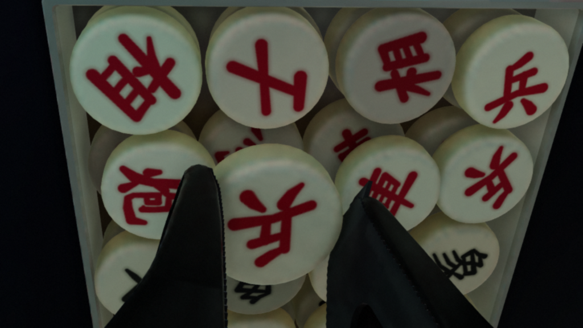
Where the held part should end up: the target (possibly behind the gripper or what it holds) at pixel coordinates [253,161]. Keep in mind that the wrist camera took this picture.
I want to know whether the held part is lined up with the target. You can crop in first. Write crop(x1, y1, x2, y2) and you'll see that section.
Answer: crop(90, 0, 390, 300)
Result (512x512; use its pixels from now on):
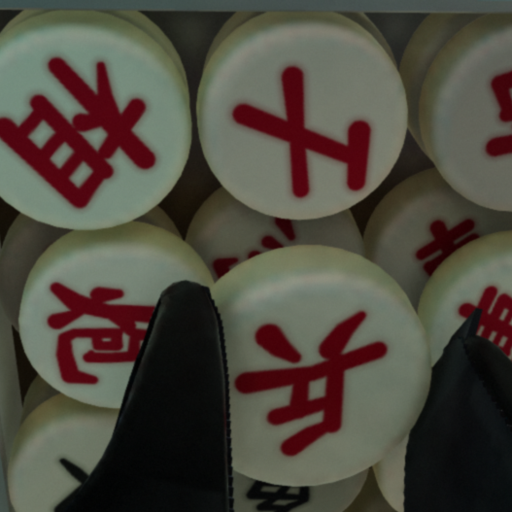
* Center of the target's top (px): [278, 275]
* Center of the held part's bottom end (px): [300, 347]
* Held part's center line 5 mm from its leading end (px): [306, 370]
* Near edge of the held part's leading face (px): [275, 243]
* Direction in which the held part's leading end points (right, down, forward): [-0.17, -0.42, 0.89]
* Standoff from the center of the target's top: 31.9 mm
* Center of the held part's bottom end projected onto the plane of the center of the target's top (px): [269, 224]

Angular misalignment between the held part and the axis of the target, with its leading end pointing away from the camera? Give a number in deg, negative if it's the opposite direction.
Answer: 3.8

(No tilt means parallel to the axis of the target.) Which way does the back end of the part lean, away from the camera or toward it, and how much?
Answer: Toward the camera, 3.8 degrees.

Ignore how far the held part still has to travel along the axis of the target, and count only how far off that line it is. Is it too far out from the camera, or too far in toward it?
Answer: Too far in toward the camera, 8.2 mm.
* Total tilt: 3.8°
